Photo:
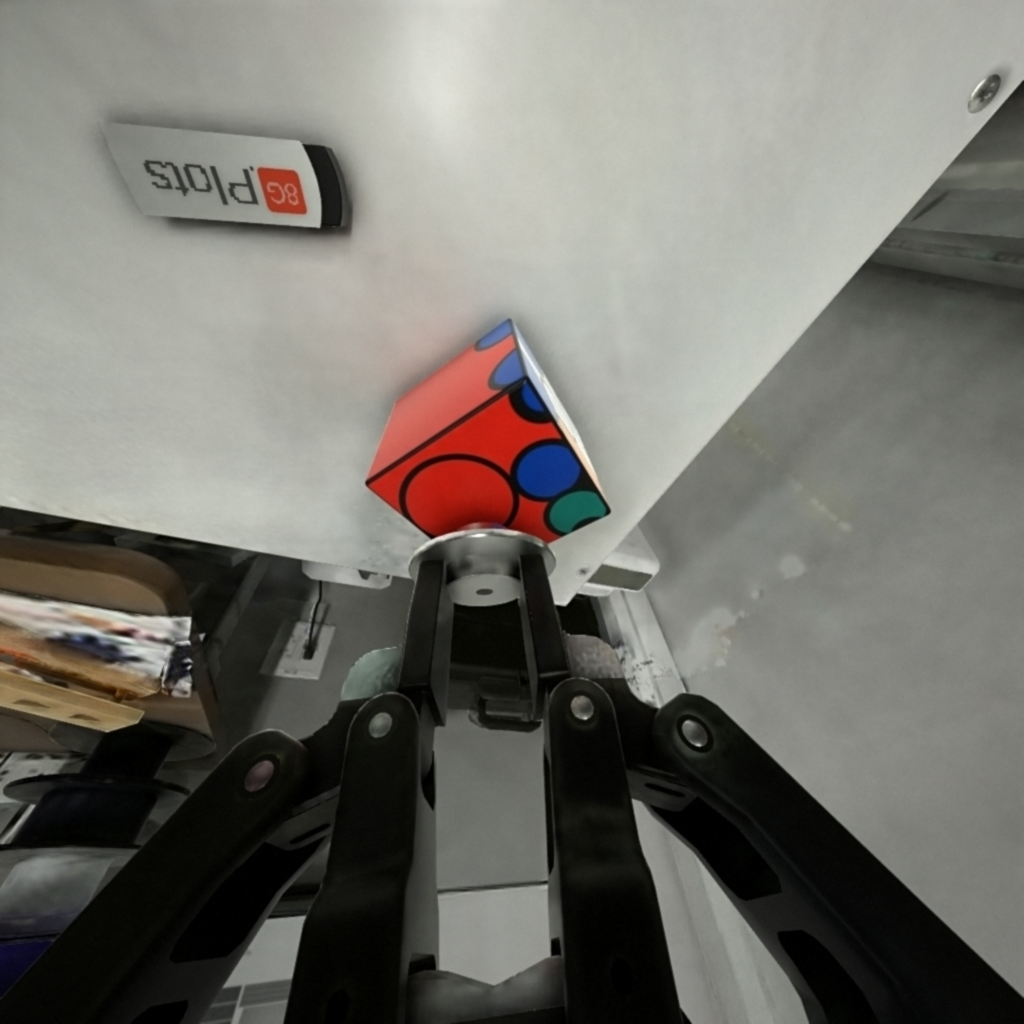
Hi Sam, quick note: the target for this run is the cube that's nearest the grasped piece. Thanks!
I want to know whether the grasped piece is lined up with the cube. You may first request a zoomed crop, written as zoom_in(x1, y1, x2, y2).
zoom_in(190, 130, 710, 650)
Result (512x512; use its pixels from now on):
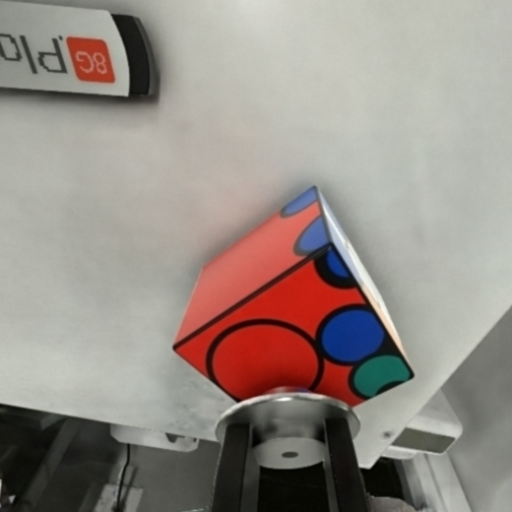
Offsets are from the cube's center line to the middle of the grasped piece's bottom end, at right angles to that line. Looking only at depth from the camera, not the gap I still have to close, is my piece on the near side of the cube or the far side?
It's on the far side.
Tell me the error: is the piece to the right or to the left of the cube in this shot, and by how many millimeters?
To the left, 5.0 millimeters
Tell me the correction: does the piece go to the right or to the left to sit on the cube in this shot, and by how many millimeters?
To the right, 5.0 millimeters
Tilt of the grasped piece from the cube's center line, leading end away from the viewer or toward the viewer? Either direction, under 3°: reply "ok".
Toward
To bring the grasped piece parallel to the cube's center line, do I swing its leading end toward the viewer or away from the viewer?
Away
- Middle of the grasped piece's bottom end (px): (288, 402)
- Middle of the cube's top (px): (302, 365)
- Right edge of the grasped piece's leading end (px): (318, 400)
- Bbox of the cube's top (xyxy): [169, 241, 417, 442]
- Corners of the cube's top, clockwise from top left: (169, 349), (332, 241), (417, 378), (283, 442)
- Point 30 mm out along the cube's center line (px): (307, 441)
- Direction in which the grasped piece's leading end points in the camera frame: [-0.08, -0.83, 0.56]
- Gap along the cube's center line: 5.2 mm
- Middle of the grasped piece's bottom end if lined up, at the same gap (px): (302, 376)
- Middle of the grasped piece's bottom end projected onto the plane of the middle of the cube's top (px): (287, 390)
